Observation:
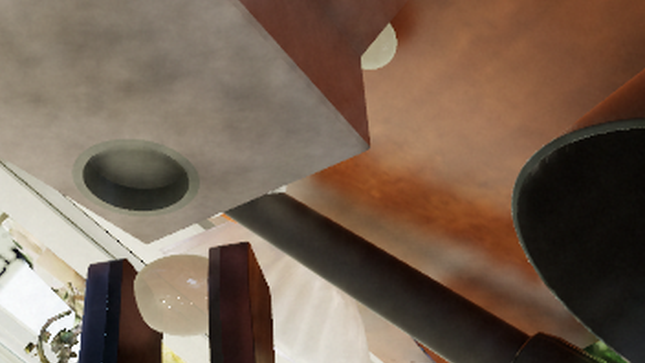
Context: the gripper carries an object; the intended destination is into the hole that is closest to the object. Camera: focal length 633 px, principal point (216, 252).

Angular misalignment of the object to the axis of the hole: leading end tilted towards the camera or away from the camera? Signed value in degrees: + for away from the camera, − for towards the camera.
7
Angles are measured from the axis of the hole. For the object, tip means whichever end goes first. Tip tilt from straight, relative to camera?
7° away from the camera.
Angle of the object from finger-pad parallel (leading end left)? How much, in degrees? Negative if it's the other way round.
0
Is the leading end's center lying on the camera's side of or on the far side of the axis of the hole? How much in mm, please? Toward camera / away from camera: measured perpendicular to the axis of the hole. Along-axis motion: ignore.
0.5 mm to the far side
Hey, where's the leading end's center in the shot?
(185, 277)
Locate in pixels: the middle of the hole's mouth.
(136, 181)
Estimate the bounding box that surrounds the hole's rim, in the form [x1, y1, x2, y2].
[83, 146, 189, 211]
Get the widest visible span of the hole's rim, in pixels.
107
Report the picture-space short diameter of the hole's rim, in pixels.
63
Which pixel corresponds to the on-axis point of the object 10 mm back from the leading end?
(183, 322)
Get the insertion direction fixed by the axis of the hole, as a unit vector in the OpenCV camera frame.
[0.04, -0.86, 0.51]
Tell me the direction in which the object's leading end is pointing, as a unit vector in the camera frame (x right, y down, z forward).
[0.01, -0.79, 0.61]
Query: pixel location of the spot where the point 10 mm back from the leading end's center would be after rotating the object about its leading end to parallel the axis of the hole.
(182, 326)
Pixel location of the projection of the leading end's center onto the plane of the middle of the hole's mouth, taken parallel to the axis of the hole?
(192, 188)
